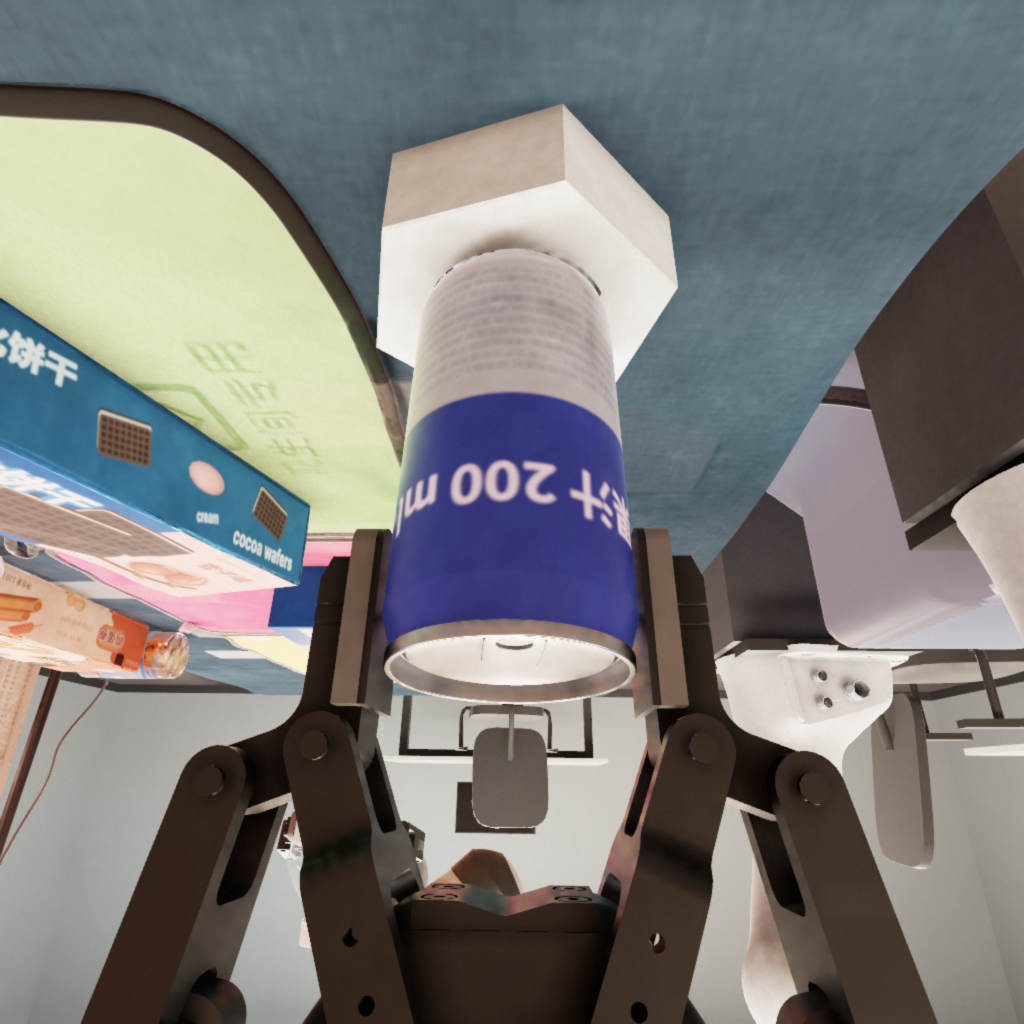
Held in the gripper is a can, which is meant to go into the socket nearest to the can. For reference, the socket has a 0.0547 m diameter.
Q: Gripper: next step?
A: Swing the can's back end 6° farther from the camera, pivoting on its leading end. Move the can 7.4 mm farther from the camera. Then guide it straight in.
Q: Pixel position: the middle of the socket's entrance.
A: (516, 320)
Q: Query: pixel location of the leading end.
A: (515, 318)
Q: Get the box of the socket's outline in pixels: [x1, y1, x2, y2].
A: [427, 248, 606, 376]
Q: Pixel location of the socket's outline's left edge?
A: (427, 319)
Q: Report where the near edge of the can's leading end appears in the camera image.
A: (516, 245)
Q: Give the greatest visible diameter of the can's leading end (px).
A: 163 px
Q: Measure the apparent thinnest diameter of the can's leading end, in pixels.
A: 128 px
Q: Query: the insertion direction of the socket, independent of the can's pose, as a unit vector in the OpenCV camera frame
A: [0.01, -0.91, 0.41]
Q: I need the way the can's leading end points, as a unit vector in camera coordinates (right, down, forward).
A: [0.02, -0.86, 0.50]
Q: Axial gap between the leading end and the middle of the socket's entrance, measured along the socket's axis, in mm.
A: 5.8 mm
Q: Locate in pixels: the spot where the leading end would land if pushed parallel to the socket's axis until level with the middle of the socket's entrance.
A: (515, 303)
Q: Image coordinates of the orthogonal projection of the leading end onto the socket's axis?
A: (516, 335)
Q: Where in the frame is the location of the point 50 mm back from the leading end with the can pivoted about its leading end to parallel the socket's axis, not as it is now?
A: (513, 469)
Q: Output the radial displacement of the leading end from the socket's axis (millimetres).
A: 7.4 mm
